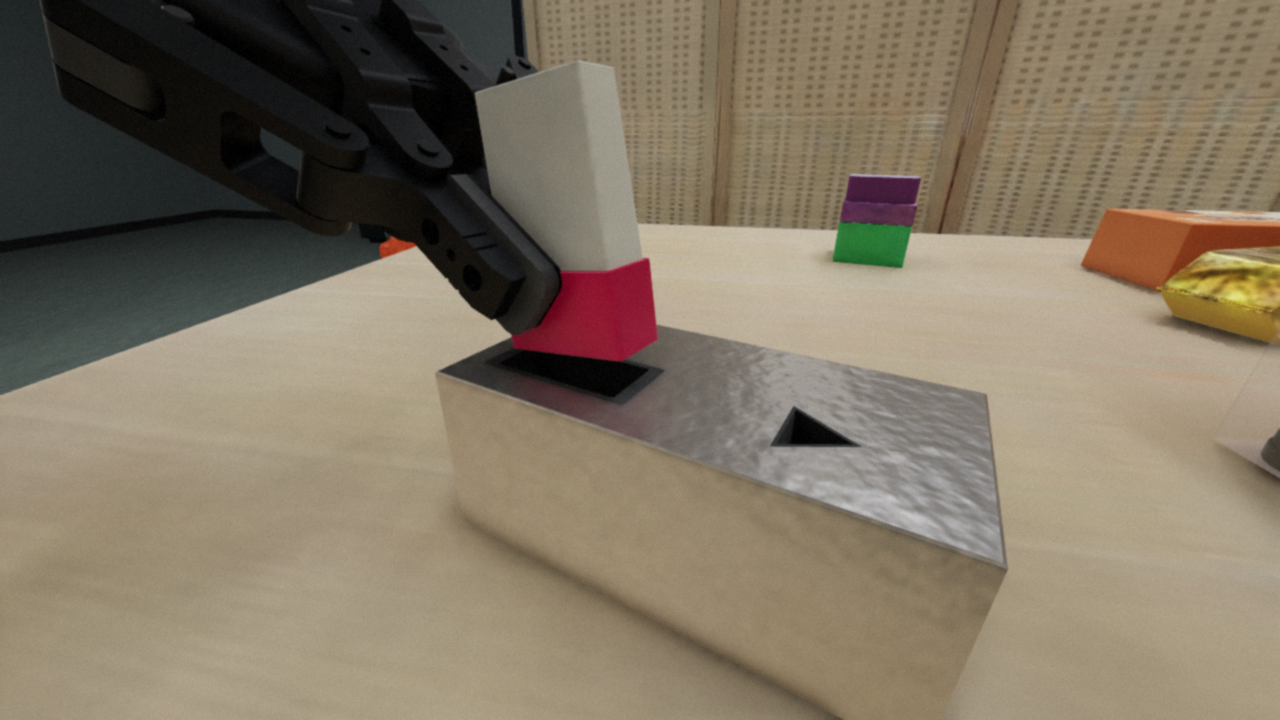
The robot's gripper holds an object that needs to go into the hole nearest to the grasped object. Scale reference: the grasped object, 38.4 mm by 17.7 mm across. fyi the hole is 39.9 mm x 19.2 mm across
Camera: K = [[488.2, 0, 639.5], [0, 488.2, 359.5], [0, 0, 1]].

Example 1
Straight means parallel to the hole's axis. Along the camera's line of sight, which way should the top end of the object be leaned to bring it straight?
Toward the camera
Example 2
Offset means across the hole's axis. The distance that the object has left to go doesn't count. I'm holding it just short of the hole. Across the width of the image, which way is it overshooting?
To the right.
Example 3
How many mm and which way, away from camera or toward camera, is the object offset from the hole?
2.4 mm toward the camera.
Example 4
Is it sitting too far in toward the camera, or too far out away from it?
Too far in toward the camera
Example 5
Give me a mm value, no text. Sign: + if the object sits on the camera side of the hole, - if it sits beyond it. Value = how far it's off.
2.4
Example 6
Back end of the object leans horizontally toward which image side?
Left
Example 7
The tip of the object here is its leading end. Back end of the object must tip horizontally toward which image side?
Right
